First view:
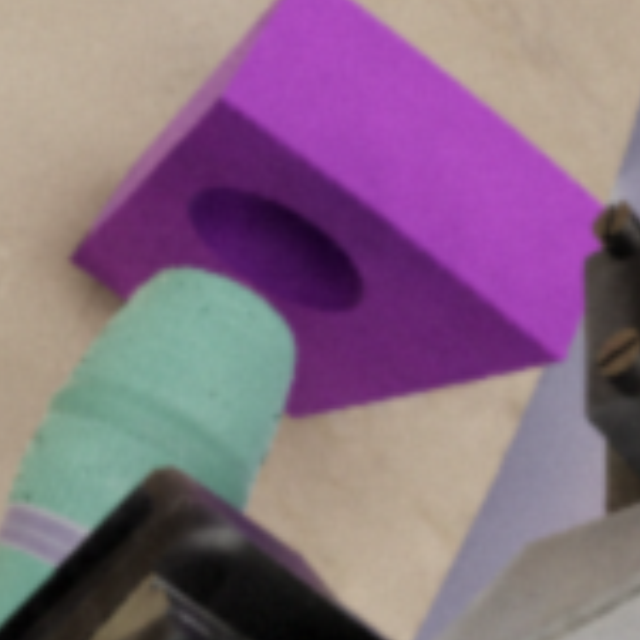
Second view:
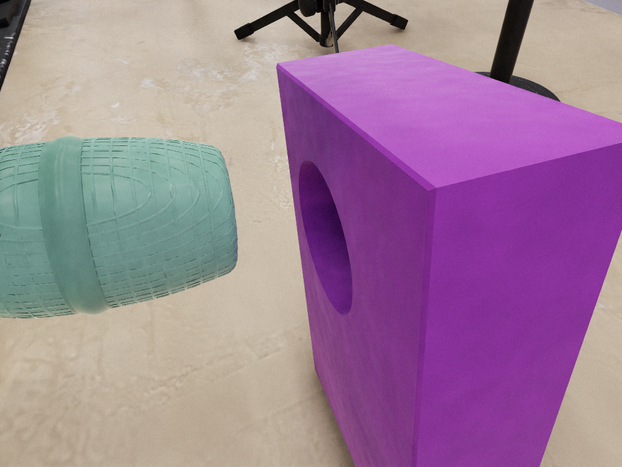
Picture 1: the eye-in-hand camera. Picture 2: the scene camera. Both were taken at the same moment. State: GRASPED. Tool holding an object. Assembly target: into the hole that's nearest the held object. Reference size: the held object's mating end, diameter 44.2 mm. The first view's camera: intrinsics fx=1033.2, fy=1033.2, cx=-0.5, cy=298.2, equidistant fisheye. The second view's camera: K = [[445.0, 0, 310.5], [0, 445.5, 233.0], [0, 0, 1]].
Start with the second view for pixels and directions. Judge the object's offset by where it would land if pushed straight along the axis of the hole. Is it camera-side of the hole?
Yes.

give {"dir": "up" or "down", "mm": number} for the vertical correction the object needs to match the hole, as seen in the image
{"dir": "down", "mm": 14.7}

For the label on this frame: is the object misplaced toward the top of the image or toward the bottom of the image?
Top

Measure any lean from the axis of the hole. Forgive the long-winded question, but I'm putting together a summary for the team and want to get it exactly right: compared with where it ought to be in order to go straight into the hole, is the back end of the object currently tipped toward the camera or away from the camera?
Toward

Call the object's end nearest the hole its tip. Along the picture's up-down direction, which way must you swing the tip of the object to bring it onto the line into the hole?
Upward
